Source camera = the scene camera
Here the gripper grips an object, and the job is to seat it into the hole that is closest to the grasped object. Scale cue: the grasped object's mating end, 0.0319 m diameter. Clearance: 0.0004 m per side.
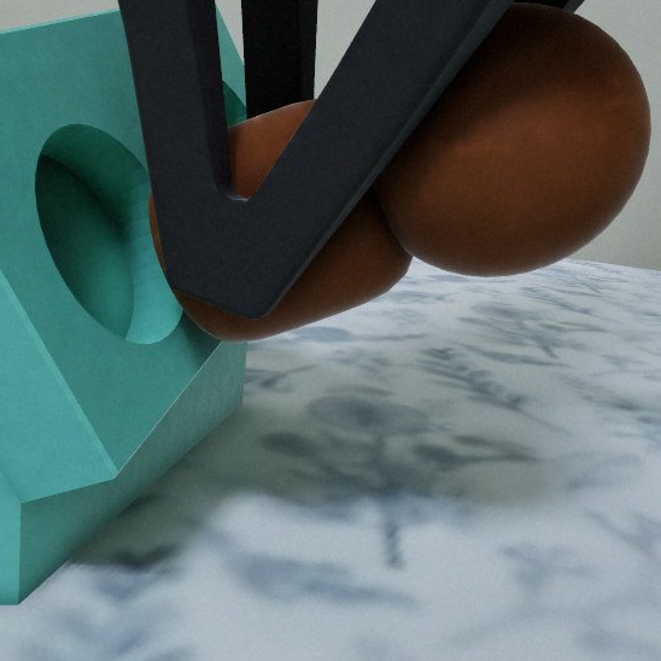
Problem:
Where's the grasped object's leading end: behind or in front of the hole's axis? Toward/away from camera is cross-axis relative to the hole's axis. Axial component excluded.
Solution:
Behind

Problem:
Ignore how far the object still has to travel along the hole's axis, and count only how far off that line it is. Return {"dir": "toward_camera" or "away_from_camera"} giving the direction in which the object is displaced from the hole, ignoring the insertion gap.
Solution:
{"dir": "away_from_camera"}

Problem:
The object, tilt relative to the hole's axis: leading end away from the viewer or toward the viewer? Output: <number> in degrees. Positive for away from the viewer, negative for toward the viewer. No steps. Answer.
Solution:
-2

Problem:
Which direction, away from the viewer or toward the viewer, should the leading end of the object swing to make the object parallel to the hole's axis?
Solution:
Away

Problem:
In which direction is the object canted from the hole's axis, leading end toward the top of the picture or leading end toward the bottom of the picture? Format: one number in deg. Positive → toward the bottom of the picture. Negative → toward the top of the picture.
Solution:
-1

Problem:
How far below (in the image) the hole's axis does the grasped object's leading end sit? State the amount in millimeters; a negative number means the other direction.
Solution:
6.9

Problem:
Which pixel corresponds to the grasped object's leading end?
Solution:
[200, 251]

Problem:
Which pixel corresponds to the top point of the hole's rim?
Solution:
[72, 123]

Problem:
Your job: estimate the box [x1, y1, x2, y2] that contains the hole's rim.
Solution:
[35, 124, 186, 342]

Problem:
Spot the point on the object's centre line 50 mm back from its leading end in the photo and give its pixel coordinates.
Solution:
[515, 139]

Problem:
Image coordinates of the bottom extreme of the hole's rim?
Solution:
[163, 338]

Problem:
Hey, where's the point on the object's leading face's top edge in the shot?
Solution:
[164, 159]

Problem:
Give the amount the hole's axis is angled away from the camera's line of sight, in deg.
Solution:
57°

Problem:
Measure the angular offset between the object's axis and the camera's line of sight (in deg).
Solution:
64°

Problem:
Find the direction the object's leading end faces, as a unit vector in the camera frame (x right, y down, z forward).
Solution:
[-0.89, 0.27, 0.36]

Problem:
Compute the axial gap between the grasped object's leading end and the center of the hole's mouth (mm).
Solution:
3.8 mm

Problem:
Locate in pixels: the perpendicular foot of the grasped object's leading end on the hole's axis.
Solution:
[140, 224]
